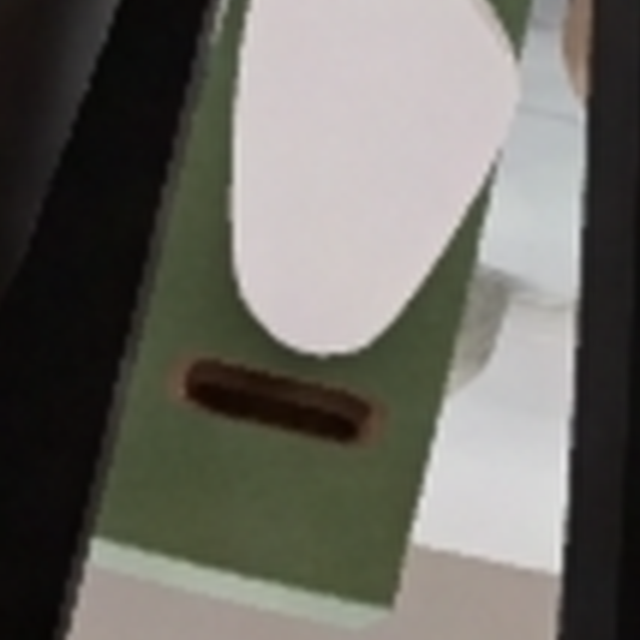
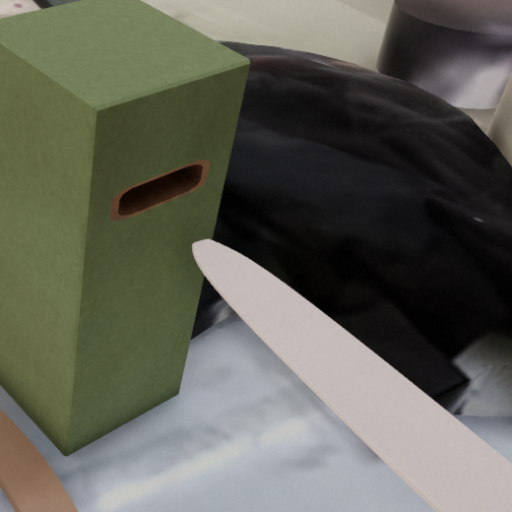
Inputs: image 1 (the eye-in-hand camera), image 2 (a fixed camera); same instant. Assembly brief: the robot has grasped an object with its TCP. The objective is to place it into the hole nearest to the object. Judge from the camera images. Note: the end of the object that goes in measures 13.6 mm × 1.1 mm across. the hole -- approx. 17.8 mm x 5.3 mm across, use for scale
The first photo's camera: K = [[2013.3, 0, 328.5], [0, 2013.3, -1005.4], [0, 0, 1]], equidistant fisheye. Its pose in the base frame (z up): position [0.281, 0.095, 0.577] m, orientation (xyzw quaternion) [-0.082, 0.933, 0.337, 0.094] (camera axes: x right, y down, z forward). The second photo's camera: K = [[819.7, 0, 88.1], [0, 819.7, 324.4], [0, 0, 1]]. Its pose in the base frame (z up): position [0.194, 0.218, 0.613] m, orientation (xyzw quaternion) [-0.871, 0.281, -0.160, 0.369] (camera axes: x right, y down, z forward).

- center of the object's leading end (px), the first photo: (295, 341)
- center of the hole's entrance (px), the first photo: (277, 401)
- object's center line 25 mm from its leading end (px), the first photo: (322, 252)
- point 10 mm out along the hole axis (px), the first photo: (284, 383)
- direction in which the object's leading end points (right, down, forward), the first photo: [-0.10, 0.83, 0.55]
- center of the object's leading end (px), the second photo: (200, 242)
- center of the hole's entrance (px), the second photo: (161, 189)
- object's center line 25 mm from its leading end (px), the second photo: (317, 346)
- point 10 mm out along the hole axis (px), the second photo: (204, 220)
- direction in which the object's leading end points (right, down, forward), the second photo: [-0.61, -0.64, 0.47]
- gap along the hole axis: 10.1 mm
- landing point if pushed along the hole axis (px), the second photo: (158, 211)
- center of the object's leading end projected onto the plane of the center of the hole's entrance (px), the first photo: (287, 361)
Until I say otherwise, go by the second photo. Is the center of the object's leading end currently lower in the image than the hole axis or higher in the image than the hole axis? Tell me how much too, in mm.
3.1 mm lower
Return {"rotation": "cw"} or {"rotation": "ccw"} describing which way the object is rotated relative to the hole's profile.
{"rotation": "cw"}
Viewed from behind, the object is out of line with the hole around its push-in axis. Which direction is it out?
Clockwise
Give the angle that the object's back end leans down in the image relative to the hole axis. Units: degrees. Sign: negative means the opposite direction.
4
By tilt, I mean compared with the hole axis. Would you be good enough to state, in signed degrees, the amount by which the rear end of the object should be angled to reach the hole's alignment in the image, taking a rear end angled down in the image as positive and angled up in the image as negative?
-4°
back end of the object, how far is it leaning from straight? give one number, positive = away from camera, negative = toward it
+5°
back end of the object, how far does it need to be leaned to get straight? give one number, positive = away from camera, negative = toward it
-5°
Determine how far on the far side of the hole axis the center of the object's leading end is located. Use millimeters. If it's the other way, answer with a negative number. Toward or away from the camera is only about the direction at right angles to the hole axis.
2.9
